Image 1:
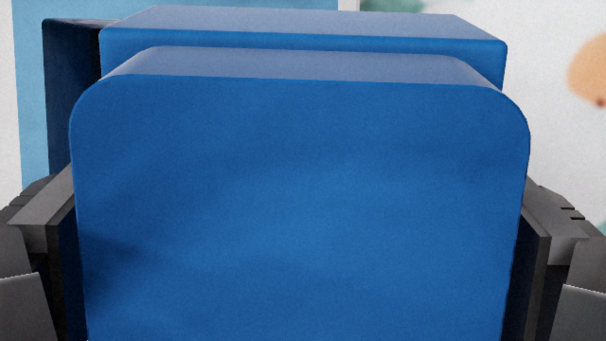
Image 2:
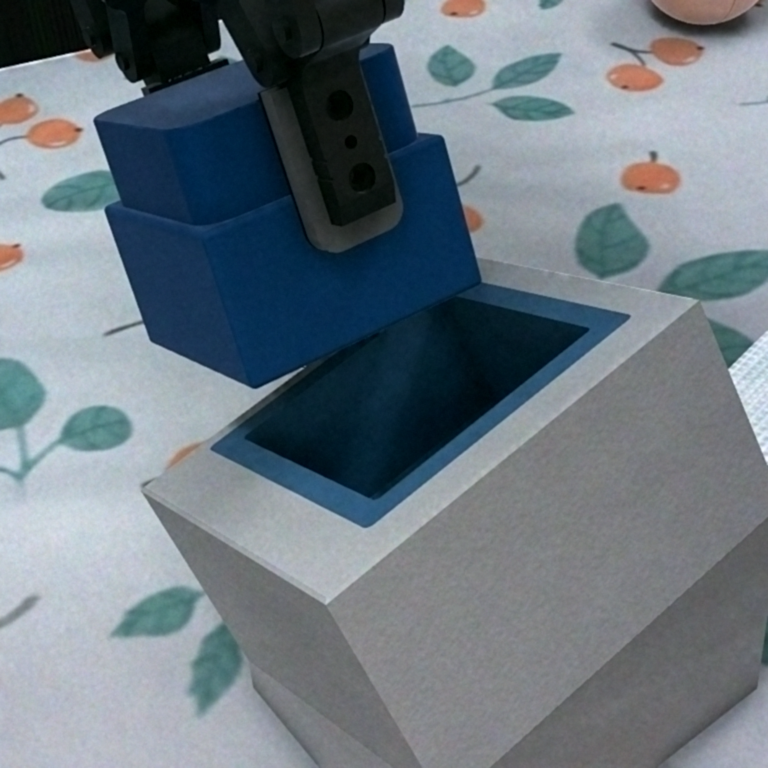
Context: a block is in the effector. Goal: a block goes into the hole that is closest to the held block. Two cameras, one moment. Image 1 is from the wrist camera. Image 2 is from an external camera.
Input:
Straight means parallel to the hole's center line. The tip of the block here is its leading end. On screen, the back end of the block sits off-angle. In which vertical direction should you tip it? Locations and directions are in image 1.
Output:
Up
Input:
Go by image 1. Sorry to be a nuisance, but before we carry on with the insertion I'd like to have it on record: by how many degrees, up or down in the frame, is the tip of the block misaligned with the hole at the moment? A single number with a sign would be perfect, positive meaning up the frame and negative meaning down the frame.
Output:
+11°
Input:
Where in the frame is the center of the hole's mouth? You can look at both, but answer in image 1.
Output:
(177, 152)
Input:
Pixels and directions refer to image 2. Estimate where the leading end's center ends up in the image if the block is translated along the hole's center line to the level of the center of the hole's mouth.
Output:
(339, 368)
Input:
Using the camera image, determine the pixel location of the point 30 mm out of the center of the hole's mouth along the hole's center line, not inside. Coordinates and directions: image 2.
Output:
(353, 278)
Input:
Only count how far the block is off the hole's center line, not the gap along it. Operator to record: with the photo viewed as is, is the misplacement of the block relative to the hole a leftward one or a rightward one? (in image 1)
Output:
Rightward
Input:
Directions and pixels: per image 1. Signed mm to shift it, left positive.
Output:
30 mm
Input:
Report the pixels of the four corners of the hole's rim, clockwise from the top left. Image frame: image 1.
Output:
(41, 18), (308, 20), (306, 278), (54, 276)
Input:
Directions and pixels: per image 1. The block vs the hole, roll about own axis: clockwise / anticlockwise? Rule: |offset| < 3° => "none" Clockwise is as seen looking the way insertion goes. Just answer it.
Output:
none
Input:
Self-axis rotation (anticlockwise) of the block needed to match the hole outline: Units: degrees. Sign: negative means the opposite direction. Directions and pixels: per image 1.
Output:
1
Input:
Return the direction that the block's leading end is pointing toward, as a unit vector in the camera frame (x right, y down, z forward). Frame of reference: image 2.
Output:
[0.27, 0.90, 0.35]
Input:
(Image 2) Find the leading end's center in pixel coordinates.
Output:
(311, 315)
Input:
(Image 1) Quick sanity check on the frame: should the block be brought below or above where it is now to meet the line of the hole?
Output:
Below
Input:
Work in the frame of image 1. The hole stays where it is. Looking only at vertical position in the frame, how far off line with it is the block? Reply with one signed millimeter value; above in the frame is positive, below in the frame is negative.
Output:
+2 mm
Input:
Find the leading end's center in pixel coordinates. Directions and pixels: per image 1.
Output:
(300, 154)
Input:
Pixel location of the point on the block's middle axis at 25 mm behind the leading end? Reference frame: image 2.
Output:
(281, 219)
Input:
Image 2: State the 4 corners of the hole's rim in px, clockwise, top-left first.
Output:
(242, 437), (436, 291), (592, 328), (375, 501)
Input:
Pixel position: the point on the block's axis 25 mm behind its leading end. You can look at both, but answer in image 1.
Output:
(298, 196)
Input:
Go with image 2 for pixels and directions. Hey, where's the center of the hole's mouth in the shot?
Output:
(409, 385)
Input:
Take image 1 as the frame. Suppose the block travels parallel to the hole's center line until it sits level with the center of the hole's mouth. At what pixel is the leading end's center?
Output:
(300, 146)
